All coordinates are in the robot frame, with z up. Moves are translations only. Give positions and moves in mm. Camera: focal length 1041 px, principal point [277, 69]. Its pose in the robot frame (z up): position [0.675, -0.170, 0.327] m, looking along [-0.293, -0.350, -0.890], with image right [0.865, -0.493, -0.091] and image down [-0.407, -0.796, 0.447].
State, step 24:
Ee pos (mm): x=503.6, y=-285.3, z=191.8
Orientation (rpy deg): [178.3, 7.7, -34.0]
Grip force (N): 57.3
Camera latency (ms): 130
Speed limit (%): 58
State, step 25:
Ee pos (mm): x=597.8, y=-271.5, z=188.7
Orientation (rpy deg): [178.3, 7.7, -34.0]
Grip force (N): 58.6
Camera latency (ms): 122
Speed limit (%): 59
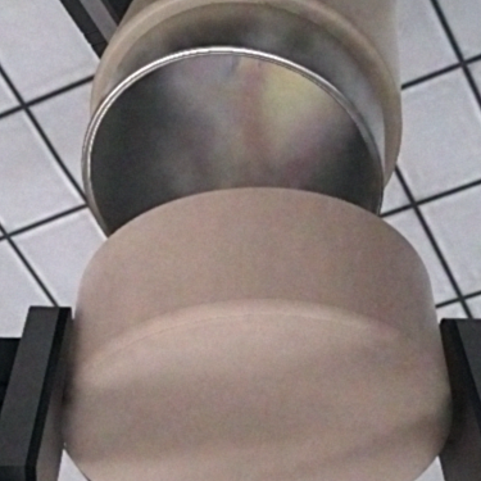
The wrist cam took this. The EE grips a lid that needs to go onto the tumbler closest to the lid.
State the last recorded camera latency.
122 ms
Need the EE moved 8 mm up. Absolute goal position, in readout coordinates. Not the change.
x=597.8, y=-271.5, z=196.7
